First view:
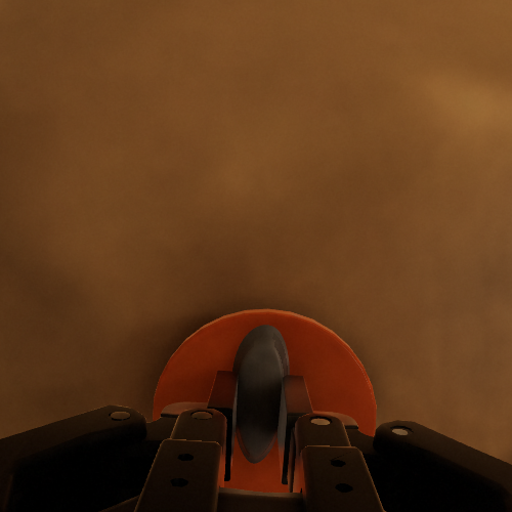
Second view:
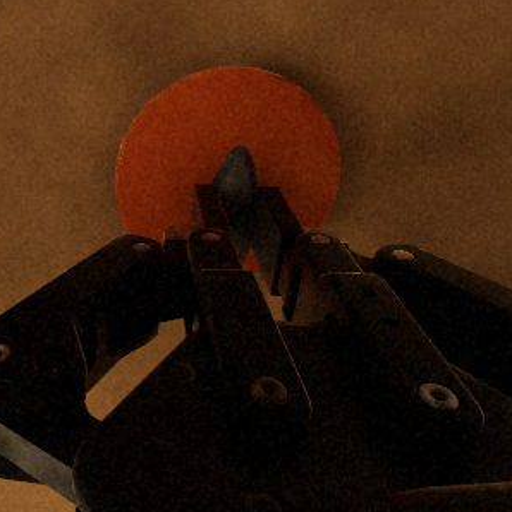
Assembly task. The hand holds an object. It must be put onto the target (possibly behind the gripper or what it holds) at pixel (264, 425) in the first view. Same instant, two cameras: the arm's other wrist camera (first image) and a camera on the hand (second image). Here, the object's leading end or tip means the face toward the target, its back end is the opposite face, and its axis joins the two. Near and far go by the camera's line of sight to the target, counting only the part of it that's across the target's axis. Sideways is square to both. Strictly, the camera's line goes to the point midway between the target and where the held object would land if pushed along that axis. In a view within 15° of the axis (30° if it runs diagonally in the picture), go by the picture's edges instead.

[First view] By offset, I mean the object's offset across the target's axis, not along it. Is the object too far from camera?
No

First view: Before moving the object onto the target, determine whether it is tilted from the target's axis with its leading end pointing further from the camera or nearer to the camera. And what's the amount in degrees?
1 deg nearer
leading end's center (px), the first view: [259, 398]
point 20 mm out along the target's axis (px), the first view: [263, 452]
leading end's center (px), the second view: [230, 214]
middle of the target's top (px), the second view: [227, 186]
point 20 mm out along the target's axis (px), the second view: [238, 209]
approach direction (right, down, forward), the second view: [0.01, -0.45, 0.89]
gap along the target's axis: 1 mm
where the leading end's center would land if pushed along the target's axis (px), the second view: [229, 213]
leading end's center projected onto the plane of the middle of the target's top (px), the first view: [259, 397]
